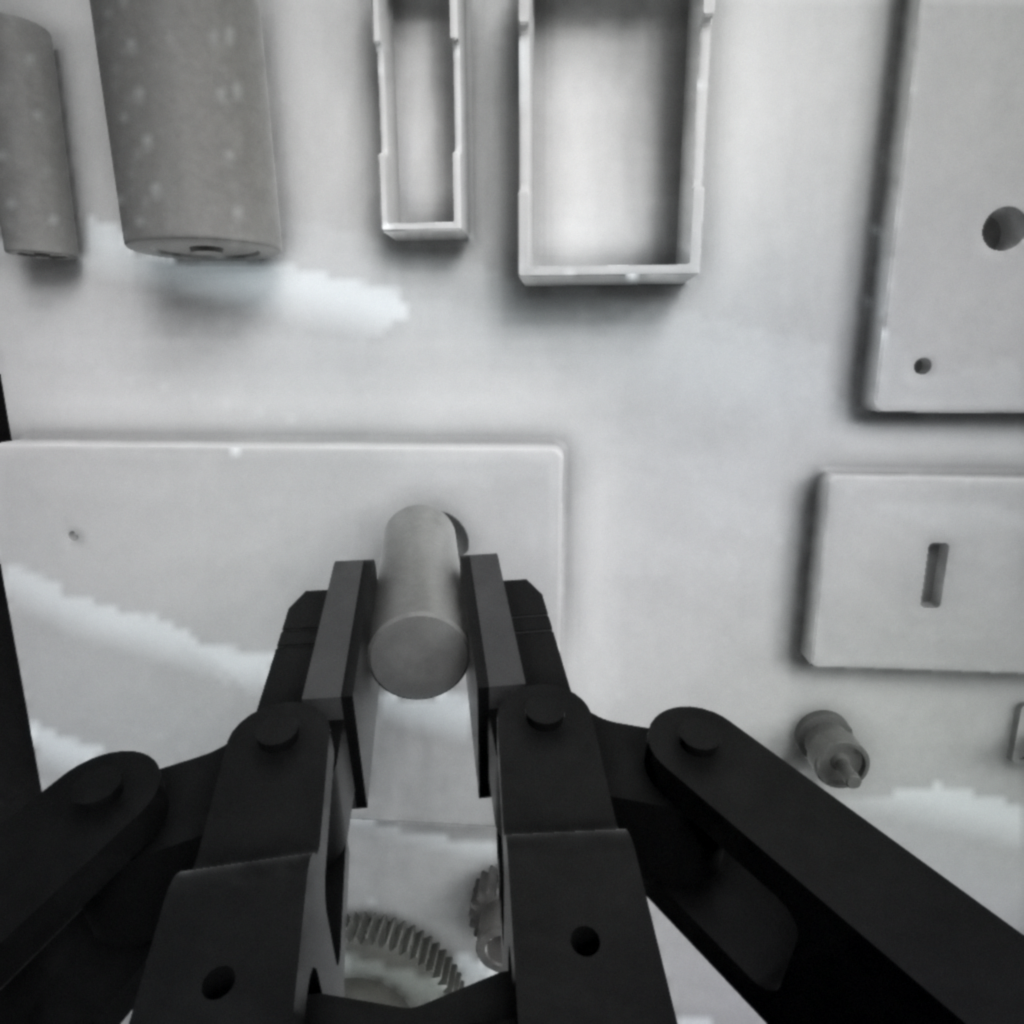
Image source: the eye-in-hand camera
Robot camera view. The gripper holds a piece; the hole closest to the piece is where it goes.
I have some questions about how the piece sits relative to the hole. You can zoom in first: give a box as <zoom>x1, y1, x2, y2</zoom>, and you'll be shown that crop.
<zoom>210, 410, 520, 720</zoom>
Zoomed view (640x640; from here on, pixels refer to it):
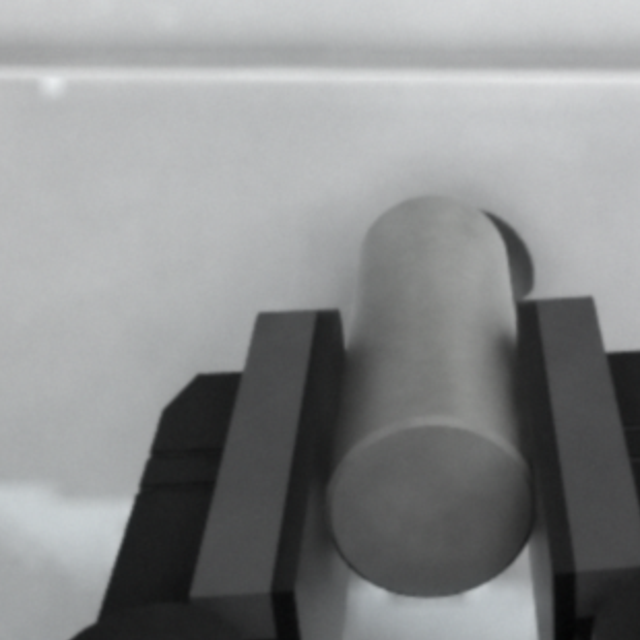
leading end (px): (433, 263)
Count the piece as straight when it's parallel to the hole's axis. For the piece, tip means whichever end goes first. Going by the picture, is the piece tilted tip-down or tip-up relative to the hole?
tip-up
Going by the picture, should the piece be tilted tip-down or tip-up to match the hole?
tip-down
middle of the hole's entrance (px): (464, 275)
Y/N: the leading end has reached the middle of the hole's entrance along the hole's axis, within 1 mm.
no
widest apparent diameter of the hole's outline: 139 px
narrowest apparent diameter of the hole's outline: 131 px
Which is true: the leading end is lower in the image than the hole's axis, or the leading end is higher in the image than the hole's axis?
higher
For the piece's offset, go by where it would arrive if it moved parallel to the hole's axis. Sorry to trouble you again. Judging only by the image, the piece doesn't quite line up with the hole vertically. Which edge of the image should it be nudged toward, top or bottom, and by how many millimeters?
Bottom, 5.8 mm
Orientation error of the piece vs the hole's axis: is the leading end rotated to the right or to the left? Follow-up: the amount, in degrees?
12.1 degrees left
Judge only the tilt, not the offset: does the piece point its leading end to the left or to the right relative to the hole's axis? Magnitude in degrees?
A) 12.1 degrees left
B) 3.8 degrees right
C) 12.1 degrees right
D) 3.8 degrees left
A
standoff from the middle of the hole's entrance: 15.7 mm
